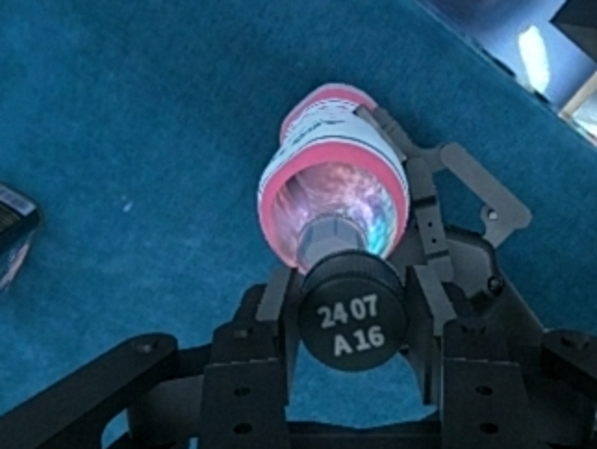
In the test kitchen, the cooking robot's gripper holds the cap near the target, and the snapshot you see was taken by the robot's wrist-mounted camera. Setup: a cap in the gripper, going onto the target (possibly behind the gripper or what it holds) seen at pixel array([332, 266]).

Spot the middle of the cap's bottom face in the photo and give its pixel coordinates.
[351, 297]
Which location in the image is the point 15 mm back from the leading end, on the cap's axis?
[352, 320]
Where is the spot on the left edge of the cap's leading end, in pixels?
[299, 298]
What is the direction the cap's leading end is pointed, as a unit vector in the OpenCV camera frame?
[0.03, -0.34, 0.94]
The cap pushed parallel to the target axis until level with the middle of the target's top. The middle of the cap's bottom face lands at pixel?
[349, 253]
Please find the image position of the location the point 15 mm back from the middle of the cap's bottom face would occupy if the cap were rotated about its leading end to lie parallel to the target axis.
[353, 325]
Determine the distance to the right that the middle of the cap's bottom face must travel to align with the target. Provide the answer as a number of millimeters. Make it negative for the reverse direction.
-6
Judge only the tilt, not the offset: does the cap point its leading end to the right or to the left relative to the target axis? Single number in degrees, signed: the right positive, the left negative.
0.5
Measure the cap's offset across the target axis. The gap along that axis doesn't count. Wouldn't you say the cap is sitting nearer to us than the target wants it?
Yes
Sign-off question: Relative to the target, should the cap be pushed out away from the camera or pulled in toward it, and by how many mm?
Out away from the camera, 5 mm
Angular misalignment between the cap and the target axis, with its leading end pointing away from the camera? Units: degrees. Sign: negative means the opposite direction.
6.6
